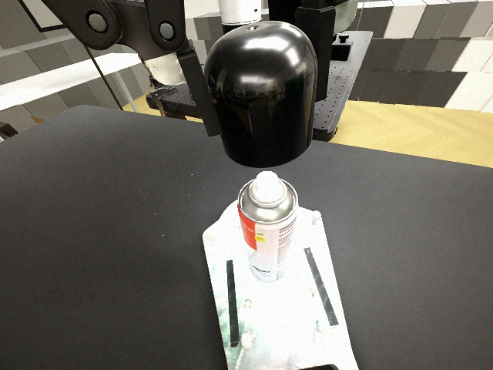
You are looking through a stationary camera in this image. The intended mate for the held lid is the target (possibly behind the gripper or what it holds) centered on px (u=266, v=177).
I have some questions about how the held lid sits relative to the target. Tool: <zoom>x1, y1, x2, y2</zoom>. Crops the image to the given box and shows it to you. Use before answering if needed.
<zoom>160, 20, 370, 230</zoom>
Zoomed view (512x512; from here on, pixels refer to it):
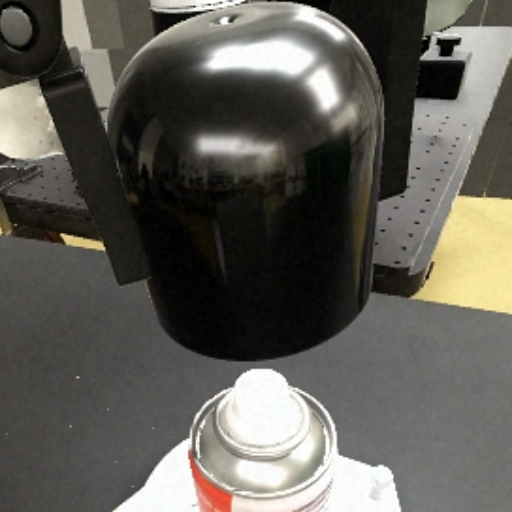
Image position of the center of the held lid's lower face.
(259, 284)
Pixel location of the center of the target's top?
(260, 385)
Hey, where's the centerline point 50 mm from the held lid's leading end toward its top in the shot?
(227, 40)
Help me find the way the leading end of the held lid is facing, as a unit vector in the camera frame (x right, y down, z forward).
[0.18, 0.63, 0.76]
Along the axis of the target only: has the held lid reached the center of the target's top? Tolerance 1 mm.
No
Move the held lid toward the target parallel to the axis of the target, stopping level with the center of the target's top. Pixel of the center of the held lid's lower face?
(260, 391)
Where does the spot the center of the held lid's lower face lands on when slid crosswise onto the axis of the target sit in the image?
(258, 278)
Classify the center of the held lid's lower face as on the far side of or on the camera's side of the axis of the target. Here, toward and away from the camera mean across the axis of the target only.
Camera's side
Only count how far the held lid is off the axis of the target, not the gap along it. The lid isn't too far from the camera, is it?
No, it isn't.
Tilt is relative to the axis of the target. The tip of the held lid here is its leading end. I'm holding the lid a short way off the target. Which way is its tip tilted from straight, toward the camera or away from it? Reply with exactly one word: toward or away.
away
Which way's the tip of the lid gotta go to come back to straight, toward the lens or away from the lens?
Toward
